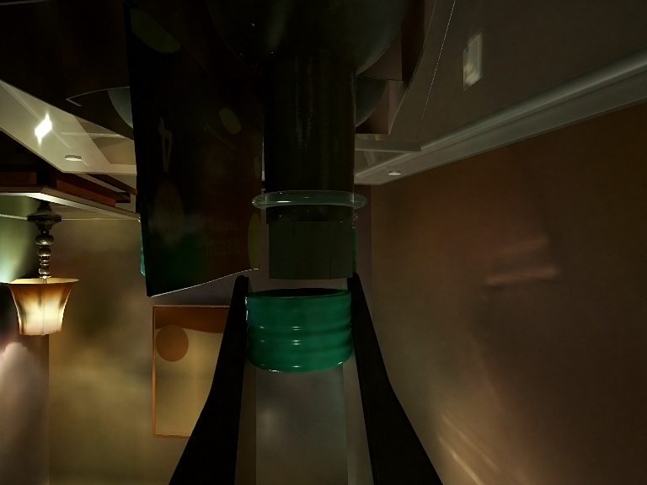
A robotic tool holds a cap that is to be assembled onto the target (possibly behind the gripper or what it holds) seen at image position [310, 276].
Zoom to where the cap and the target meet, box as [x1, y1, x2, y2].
[210, 210, 390, 390]
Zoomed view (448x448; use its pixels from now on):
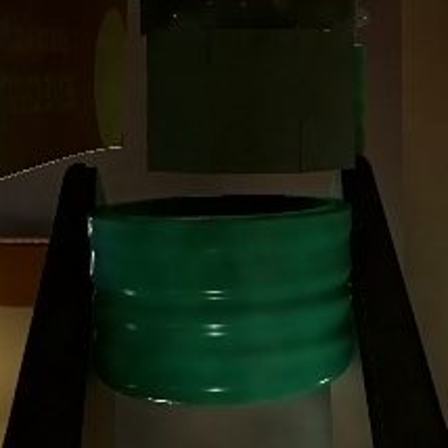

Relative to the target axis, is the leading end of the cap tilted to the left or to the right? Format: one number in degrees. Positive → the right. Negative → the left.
-1

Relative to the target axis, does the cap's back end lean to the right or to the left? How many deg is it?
Right, 1°

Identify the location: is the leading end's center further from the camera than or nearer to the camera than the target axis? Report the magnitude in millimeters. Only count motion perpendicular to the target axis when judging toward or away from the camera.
Can't tell exactly from this view: somewhere between 4 mm nearer and 9 mm further. I'd look again from closer, or from another side.

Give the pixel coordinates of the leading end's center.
x=219, y=205

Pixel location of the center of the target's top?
x=249, y=167

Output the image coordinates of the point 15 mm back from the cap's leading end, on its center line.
x=223, y=359

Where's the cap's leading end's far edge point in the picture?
x=221, y=194

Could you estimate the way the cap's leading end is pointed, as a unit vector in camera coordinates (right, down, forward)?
[-0.03, -1.00, 0.02]

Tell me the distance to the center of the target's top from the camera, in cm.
10.5 cm

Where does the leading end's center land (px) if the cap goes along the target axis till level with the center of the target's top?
x=219, y=164
